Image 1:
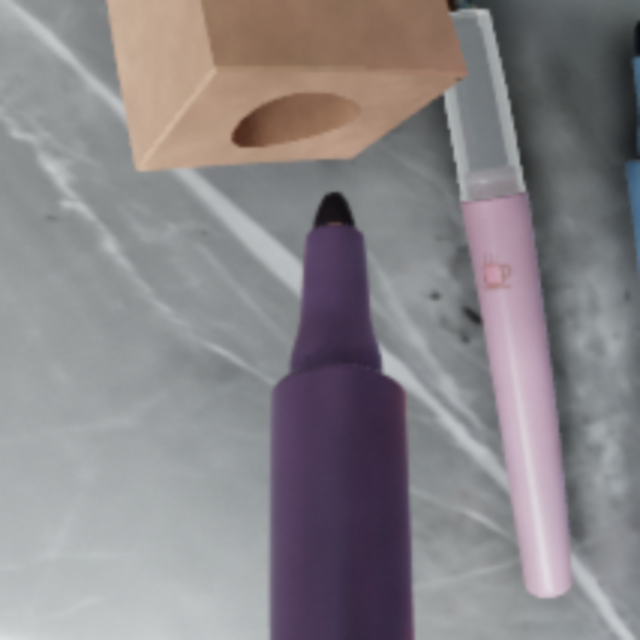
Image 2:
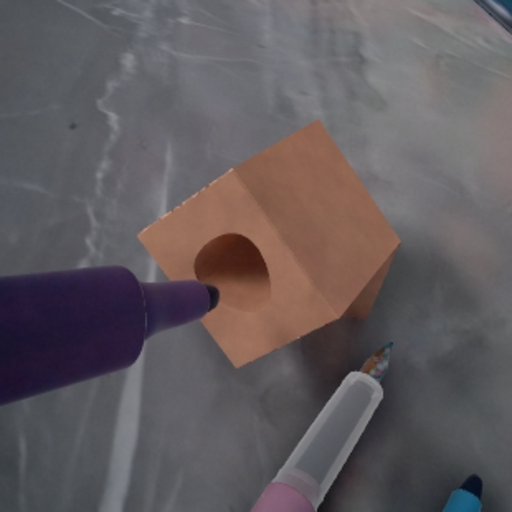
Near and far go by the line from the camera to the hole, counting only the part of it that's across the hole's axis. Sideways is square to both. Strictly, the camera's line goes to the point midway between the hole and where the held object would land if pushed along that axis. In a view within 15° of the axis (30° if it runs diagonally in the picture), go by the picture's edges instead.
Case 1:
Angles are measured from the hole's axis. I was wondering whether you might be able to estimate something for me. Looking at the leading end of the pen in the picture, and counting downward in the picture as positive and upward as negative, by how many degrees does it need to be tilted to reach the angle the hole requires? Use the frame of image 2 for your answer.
-18°
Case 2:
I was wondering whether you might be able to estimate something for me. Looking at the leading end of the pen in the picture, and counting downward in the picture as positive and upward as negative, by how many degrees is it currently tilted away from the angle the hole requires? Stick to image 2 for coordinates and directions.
+18°
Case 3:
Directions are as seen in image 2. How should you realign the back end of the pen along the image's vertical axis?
Tilt it down
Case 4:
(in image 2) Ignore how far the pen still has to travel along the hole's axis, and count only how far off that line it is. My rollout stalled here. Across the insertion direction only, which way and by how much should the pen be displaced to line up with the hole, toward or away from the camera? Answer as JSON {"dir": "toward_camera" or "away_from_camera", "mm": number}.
{"dir": "away_from_camera", "mm": 3.8}
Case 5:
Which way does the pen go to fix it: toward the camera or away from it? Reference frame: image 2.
Away from the camera, 3.8 mm.
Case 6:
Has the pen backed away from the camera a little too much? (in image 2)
No
